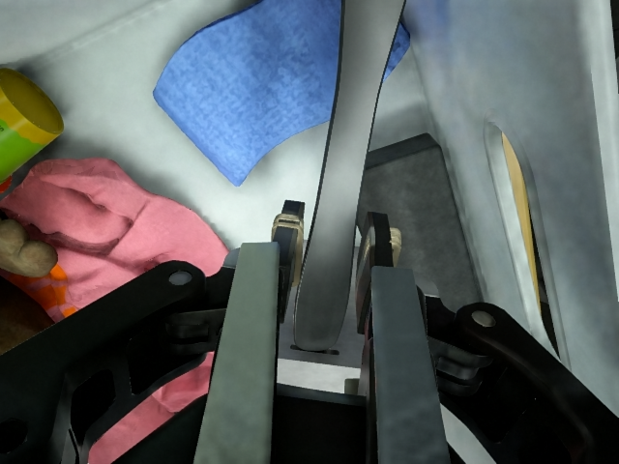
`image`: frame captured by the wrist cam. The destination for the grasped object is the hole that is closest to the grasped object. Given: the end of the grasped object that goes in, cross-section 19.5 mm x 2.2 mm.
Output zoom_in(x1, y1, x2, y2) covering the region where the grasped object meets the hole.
zoom_in(240, 220, 450, 430)
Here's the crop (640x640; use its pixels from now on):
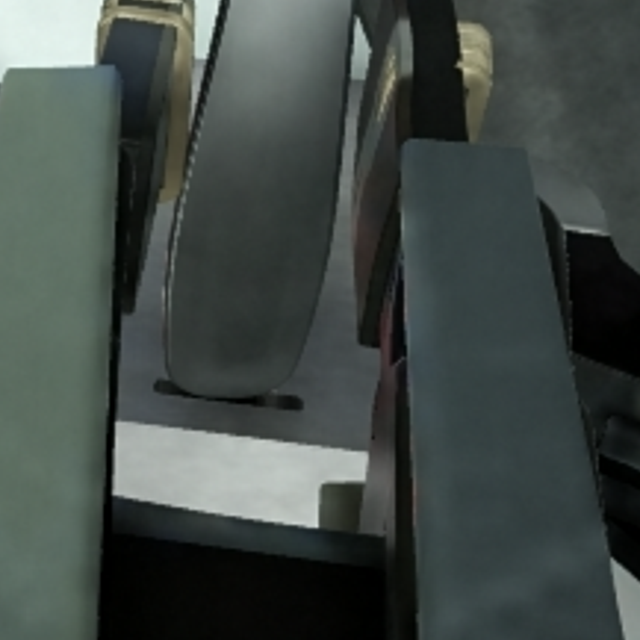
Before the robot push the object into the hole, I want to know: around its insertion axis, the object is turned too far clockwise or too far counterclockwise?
Too far counterclockwise
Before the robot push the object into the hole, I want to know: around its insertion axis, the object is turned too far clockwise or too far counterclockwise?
Too far counterclockwise
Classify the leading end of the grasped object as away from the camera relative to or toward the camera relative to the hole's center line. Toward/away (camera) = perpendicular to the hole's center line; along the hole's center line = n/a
Toward
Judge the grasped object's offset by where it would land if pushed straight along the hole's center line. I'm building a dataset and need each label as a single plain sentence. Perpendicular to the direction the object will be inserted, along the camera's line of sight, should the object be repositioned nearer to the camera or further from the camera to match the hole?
It should be repositioned further from the camera.
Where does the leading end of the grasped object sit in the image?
[225, 394]
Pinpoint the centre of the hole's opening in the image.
[228, 394]
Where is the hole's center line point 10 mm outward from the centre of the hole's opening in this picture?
[238, 336]
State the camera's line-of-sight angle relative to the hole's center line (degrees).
48
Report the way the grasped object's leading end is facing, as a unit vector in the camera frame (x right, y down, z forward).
[-0.12, 0.88, 0.46]
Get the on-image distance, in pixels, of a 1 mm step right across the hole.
7.4
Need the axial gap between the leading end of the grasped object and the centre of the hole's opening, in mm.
1.4
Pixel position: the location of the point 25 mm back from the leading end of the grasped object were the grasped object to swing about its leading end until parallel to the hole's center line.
[250, 241]
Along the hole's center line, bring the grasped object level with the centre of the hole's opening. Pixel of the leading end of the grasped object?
[223, 402]
